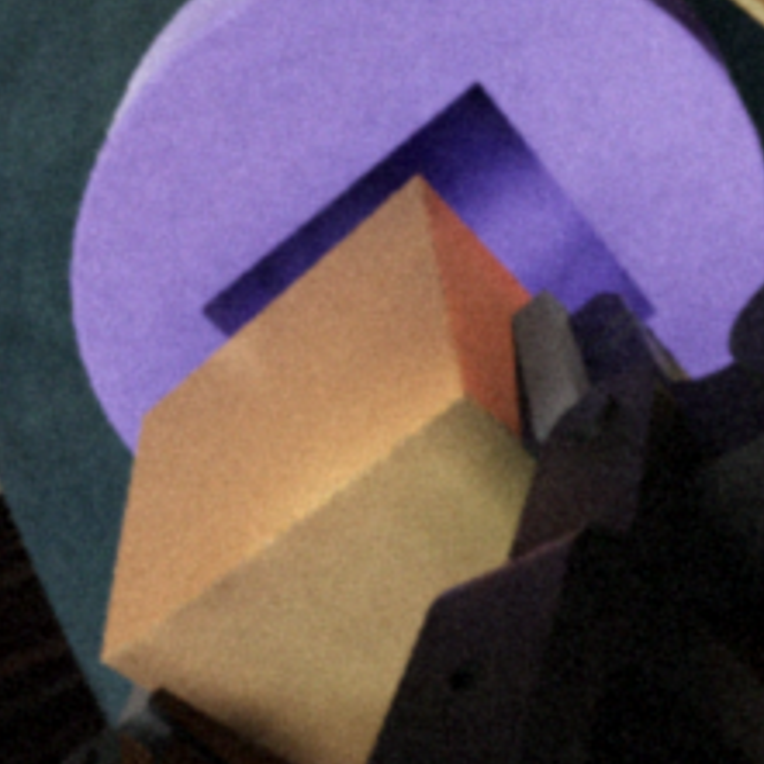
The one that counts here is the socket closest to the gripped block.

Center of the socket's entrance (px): [439, 310]
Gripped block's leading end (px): [393, 409]
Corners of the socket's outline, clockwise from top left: [196, 308], [476, 81], [662, 308], [406, 494]
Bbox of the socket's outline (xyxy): [196, 81, 662, 494]
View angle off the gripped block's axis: 35°
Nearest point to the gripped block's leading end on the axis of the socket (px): [463, 389]
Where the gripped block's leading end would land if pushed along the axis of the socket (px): [377, 328]
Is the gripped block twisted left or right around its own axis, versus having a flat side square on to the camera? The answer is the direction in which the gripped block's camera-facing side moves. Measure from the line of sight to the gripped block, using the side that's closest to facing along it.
Left
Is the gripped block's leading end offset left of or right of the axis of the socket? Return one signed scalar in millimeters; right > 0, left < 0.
-11
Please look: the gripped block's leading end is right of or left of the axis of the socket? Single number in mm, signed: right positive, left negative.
-11
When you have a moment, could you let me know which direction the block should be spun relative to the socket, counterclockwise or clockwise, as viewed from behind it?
Clockwise
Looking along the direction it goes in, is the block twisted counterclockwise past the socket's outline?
Yes.
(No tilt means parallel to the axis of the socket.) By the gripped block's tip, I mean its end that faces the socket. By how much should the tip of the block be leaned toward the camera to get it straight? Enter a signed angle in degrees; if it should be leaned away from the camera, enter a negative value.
2°
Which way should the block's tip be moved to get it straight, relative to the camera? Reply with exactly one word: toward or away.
toward
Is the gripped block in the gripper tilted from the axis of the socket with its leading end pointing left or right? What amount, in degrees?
0°
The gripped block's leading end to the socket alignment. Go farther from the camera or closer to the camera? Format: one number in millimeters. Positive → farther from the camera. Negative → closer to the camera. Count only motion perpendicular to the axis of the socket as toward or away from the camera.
-1
